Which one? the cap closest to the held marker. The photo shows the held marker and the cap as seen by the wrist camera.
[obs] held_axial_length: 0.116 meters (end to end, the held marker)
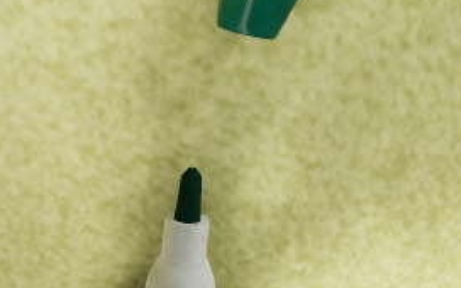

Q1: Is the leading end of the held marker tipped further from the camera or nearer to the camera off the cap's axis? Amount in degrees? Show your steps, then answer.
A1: Leading end at (192, 167)
20 mm back along its center line: (183, 251)
If it were straight, that would be at (167, 247)
The difference has a component of 0.4 px nearer to the camera
At about 1.63 px/mm, that's 0.4 / 1.63 = 0.2 mm
Its back end leans asin(0.2 / 20) = 1° that way, so its leading end points further from the camera
Answer: 1 deg further

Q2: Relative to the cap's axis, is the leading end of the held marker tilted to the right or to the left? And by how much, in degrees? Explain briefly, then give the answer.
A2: Leading end at (192, 167)
20 mm back along its center line: (183, 251)
If it were straight, that would be at (167, 247)
The difference has a component of 16.7 px to the right
At about 4.23 px/mm, that's 16.7 / 4.23 = 3.9 mm
Its back end leans asin(3.9 / 20) = 11° that way, so its leading end points to the left
Answer: 11 deg left
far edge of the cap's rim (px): (245, 30)
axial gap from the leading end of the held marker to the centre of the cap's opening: 28.5 mm
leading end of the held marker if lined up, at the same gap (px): (202, 167)
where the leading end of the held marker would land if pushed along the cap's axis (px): (235, 31)
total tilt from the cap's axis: 11 deg
